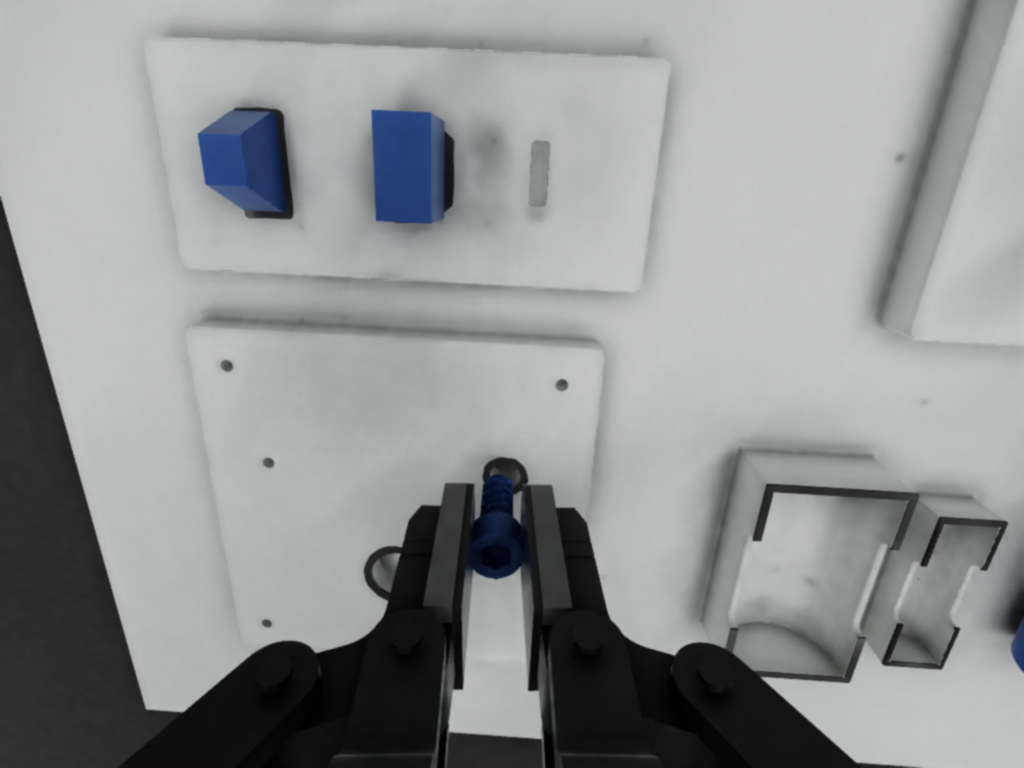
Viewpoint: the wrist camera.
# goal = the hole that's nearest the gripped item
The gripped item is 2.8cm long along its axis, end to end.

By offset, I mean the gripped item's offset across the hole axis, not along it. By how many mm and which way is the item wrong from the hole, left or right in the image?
1.7 mm left
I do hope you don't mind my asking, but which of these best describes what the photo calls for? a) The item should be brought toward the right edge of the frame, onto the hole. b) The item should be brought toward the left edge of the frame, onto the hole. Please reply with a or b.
a
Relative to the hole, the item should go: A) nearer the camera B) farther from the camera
B
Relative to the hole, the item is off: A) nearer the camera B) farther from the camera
A
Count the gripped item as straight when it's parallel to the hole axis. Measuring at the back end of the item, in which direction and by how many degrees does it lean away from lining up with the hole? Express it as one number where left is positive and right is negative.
-4°
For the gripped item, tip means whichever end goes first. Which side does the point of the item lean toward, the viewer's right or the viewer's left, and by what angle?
The viewer's left, 4°
